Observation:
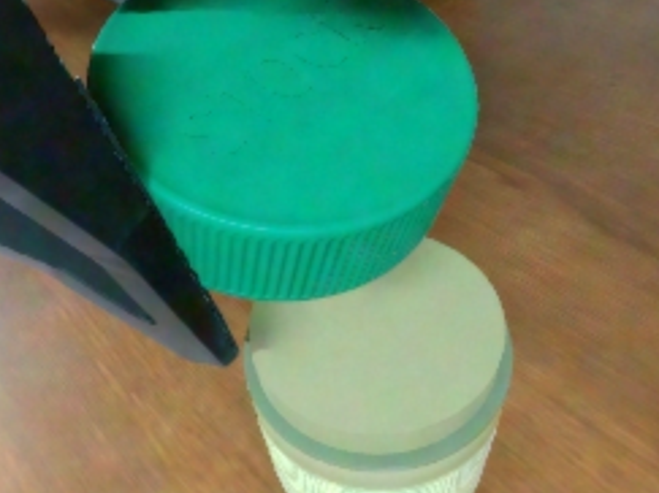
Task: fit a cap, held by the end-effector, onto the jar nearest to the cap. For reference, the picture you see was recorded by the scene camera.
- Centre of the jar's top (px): (370, 319)
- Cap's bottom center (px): (273, 152)
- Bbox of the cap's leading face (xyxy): [100, 34, 443, 302]
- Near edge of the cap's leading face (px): (274, 303)
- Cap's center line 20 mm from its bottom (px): (284, 70)
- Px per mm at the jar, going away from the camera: 3.4
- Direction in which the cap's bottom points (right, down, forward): [-0.04, 0.45, 0.89]
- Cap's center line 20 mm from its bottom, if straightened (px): (256, 58)
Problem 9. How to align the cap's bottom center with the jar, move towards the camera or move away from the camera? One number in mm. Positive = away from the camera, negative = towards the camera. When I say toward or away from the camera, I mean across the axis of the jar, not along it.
-11.4
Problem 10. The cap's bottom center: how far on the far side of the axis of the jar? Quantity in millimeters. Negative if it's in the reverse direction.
+11.4
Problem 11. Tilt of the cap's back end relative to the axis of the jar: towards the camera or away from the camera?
Towards
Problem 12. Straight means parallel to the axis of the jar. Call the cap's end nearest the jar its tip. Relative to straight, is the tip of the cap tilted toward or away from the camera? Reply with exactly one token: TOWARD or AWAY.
AWAY
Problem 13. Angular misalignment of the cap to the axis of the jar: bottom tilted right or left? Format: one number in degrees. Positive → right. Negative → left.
-13.2
